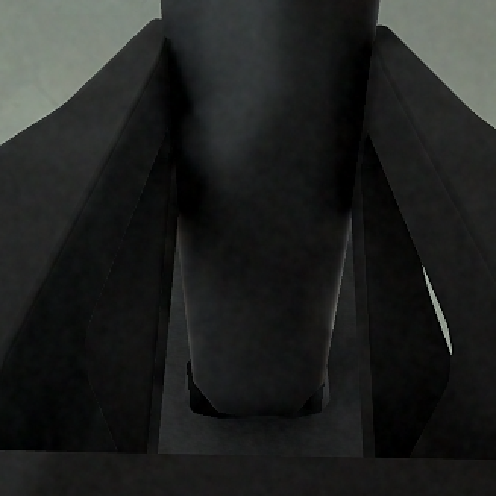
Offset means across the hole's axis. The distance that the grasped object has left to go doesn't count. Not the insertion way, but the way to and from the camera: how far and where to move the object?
6.1 mm farther from the camera
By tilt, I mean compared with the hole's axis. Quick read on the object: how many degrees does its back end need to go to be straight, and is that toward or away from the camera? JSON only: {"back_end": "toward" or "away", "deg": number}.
{"back_end": "toward", "deg": 3}
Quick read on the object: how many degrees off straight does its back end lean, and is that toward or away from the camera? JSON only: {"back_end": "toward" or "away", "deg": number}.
{"back_end": "away", "deg": 3}
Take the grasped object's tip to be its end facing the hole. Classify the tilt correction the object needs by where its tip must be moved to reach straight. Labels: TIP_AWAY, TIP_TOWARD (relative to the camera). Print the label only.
TIP_AWAY
